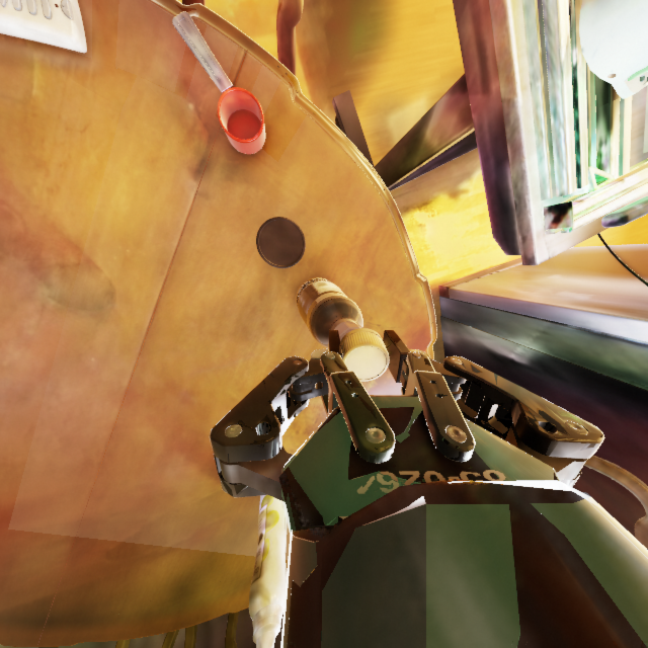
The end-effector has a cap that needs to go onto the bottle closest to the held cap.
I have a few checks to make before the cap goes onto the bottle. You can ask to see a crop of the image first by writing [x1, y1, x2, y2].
[310, 300, 420, 410]
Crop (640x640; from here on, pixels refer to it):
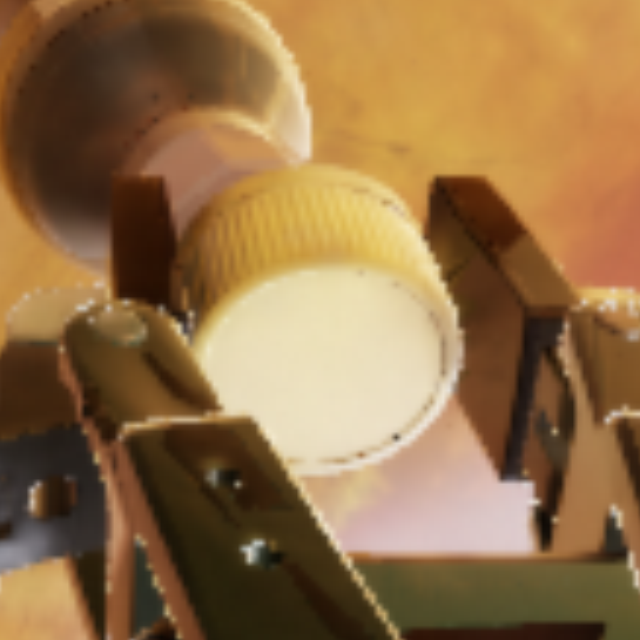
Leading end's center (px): (296, 277)
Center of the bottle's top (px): (253, 252)
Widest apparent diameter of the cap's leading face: 261 px
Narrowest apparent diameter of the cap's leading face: 213 px
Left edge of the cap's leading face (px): (166, 274)
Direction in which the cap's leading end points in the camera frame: [-0.01, -0.47, 0.88]
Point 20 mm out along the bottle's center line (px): (304, 313)
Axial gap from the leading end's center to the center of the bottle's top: 7.1 mm
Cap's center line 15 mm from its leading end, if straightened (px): (338, 325)
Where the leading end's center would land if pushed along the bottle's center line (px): (278, 257)
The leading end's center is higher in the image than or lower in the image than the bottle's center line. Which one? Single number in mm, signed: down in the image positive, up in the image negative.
0.9
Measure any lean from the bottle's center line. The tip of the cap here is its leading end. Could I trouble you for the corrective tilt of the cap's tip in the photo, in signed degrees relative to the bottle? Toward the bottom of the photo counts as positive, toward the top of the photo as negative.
+12°
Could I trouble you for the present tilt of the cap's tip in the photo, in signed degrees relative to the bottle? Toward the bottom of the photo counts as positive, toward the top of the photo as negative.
-12°
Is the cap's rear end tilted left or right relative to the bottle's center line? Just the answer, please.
Left
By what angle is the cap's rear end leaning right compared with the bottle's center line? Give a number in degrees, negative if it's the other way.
-9
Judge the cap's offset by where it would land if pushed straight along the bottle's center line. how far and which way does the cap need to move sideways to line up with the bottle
3.5 mm left
